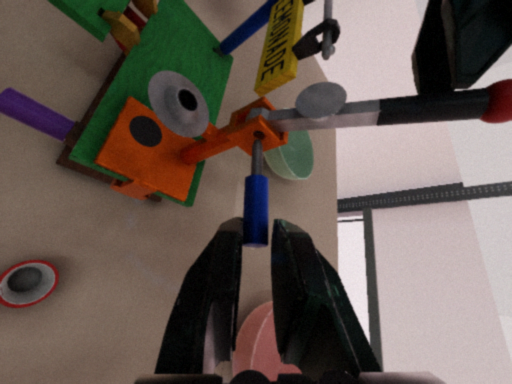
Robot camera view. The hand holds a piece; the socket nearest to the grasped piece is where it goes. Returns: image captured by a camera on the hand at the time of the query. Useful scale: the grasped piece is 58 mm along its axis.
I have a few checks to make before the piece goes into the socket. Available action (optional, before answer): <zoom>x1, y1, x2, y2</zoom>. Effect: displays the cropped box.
<zoom>210, 110, 310, 210</zoom>
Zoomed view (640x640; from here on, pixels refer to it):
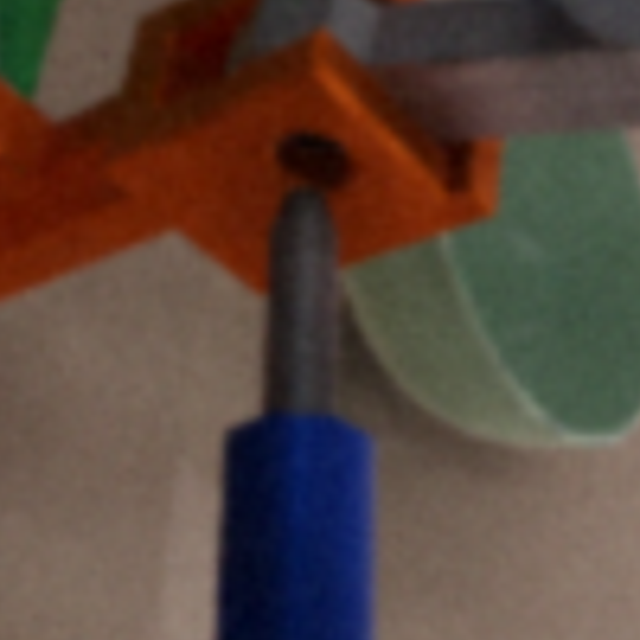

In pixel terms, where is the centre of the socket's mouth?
(310,162)

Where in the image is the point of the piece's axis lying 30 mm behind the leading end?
(296,508)

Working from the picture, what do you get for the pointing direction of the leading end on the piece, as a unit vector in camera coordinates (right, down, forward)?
[0.02, -0.92, 0.38]

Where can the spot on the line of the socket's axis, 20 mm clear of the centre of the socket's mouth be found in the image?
(273,358)

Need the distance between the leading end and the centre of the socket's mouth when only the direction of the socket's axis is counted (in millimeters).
2.3 mm

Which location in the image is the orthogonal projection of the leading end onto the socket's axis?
(306,183)

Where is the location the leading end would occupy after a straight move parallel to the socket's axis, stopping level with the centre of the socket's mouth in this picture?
(308,175)

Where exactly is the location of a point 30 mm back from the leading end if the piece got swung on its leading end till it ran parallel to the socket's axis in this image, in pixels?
(246,502)

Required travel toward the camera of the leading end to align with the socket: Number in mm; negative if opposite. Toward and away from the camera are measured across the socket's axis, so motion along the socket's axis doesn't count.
1.9

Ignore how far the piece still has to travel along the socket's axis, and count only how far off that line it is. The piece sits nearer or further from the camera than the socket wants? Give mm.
Further, 1.9 mm.
